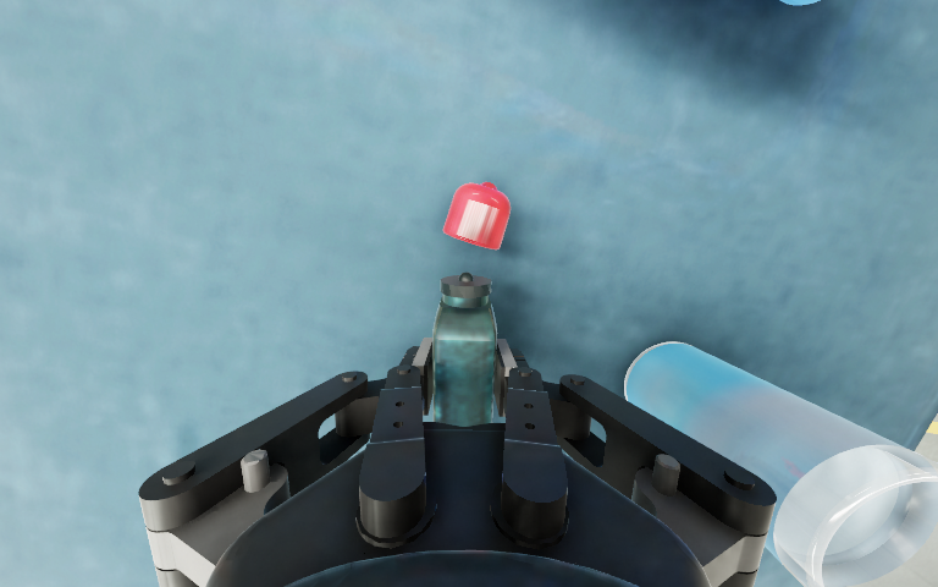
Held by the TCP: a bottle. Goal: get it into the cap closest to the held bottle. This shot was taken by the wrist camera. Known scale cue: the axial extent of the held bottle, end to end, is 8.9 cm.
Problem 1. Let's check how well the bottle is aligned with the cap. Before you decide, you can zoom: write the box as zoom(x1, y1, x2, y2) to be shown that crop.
zoom(290, 210, 560, 480)
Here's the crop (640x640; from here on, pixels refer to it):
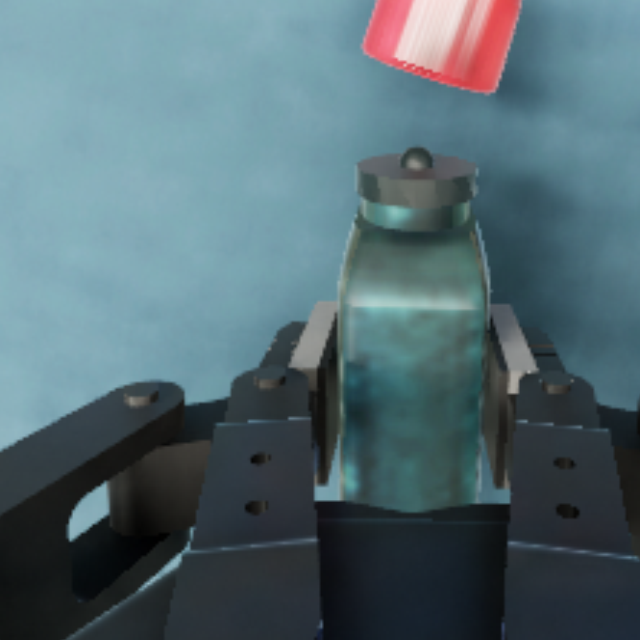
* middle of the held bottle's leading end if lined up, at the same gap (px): x=409, y=133
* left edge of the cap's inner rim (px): x=369, y=53
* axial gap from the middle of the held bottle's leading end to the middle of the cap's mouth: 13.1 mm
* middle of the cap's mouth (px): x=428, y=72
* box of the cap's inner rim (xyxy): [371, 53, 485, 92]

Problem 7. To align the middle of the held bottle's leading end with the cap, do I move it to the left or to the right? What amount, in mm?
2.3 mm left

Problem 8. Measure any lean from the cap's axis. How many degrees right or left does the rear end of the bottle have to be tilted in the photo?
16.0° left.

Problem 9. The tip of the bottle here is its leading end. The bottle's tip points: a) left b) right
a
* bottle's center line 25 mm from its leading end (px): x=414, y=267
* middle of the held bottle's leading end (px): x=417, y=145

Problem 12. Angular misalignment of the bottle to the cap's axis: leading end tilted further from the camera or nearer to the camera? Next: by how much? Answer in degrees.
1.7° nearer

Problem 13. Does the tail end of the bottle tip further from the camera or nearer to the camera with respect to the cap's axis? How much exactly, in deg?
1.7° further
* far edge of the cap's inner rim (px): x=430, y=68
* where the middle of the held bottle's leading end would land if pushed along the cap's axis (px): x=438, y=80
